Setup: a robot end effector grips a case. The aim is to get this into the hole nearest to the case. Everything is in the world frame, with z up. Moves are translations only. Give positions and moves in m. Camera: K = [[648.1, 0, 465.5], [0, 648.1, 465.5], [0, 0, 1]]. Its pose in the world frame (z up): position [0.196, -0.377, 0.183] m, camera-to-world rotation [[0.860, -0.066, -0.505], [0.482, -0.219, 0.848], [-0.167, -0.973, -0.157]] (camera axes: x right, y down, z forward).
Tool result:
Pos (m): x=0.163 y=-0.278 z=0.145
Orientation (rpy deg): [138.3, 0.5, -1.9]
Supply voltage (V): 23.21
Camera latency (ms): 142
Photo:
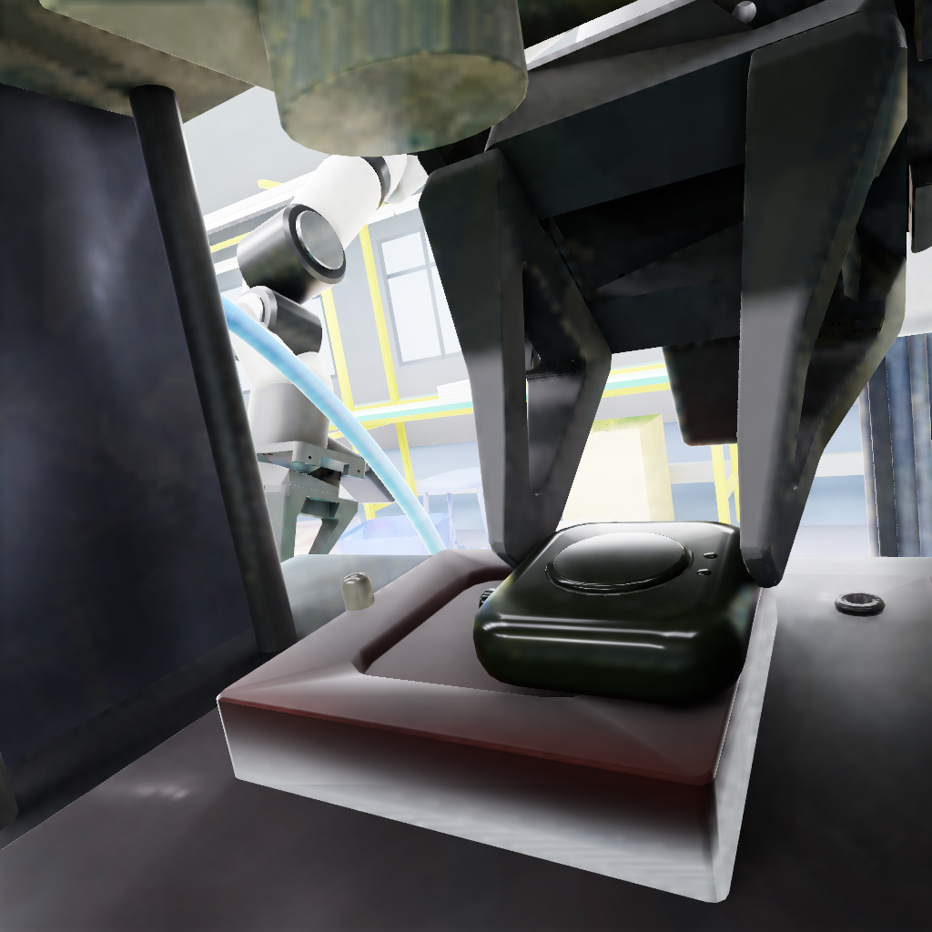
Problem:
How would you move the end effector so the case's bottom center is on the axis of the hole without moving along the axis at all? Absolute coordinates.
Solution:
x=0.141 y=-0.274 z=0.145
